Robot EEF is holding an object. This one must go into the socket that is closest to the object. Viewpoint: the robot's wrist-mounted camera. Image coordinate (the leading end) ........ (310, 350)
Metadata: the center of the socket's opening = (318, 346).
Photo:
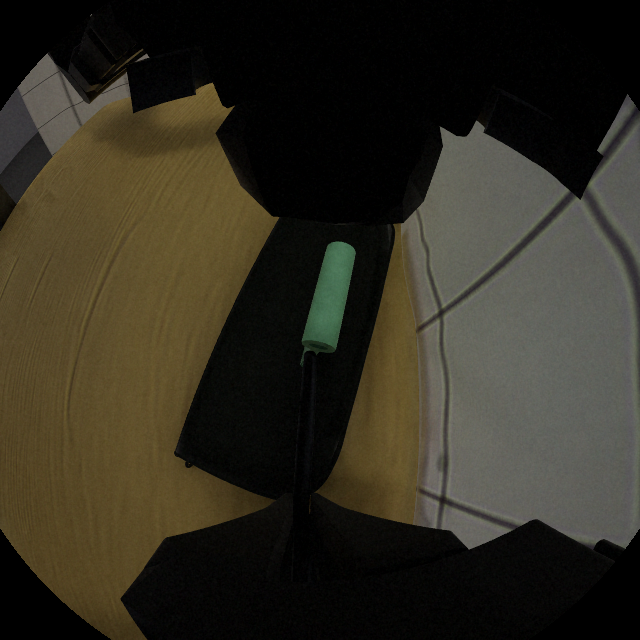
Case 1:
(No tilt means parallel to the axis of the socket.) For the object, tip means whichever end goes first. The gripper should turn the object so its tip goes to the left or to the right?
So the tip goes to the right.
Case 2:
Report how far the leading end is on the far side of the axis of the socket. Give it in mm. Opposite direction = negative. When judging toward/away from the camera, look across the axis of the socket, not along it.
-2.2
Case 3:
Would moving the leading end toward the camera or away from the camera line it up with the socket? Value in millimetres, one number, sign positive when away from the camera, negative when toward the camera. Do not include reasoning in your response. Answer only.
2.2
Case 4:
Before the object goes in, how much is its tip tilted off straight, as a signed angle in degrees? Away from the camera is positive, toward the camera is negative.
-16.4°
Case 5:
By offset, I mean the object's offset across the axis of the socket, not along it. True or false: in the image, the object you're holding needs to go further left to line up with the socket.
False
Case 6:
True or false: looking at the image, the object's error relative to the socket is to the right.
False
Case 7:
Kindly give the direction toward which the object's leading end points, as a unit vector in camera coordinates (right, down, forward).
[0.07, -0.99, 0.10]
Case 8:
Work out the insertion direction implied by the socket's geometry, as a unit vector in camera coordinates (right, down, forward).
[0.22, -0.90, 0.38]
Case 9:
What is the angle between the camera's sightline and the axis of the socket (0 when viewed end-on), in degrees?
73.6°
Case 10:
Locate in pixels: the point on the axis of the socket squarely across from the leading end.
(316, 353)
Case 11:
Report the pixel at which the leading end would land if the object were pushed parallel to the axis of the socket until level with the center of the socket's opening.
(312, 343)
